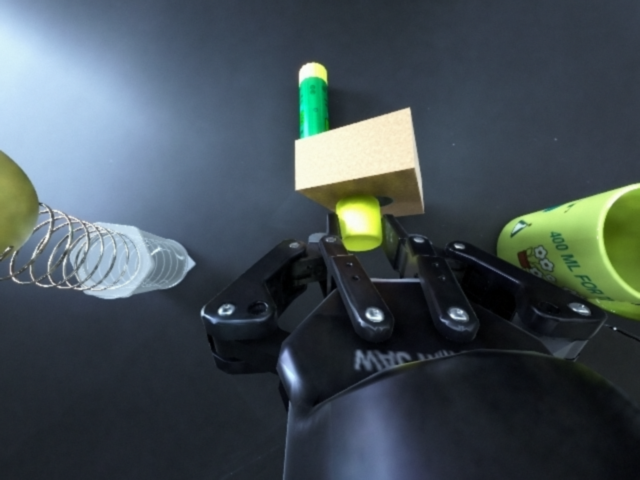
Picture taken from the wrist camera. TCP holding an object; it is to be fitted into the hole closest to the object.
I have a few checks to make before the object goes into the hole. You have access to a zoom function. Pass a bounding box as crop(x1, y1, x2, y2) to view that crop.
crop(260, 130, 410, 280)
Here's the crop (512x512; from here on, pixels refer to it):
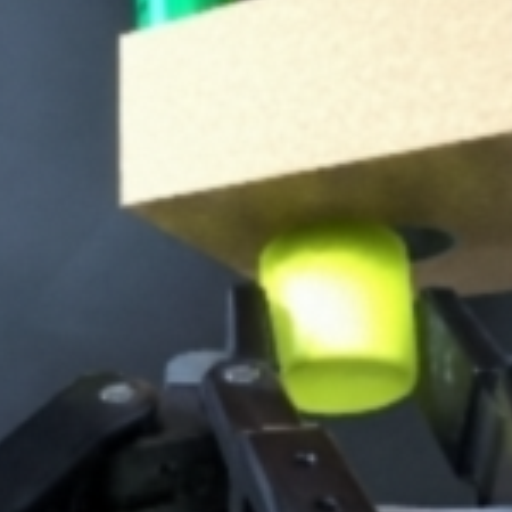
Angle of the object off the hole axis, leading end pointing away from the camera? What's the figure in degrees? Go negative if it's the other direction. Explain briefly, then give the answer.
If it were straight, the object would be seen about 75° from end-on
It's seen about 58° from end-on
Its back end leans 75 - 58 = 17° closer to the camera, so its leading end points farther from the camera
Answer: +17
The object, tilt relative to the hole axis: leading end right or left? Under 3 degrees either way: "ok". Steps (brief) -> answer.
Leading end at [332, 260]
20 mm back along its center line: [338, 344]
If it were straight, that would be at [337, 353]
The difference has a component of 2.3 px right
At about 4.93 px/mm, that's 2.3 / 4.93 = 0.5 mm
Its back end leans asin(0.5 / 20) = 1° that way, so its leading end points left
Answer: ok
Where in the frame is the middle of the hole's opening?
[382, 248]
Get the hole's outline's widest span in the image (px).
143 px
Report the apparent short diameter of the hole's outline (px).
38 px
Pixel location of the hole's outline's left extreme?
[311, 253]
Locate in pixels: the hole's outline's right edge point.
[454, 243]
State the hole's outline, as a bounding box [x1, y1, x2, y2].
[312, 226, 454, 266]
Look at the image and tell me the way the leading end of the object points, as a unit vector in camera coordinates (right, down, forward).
[0.01, -0.91, 0.41]
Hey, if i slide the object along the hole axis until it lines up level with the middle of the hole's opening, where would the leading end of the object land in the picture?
[331, 233]
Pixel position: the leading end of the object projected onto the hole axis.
[383, 273]
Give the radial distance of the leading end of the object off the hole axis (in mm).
18.3 mm
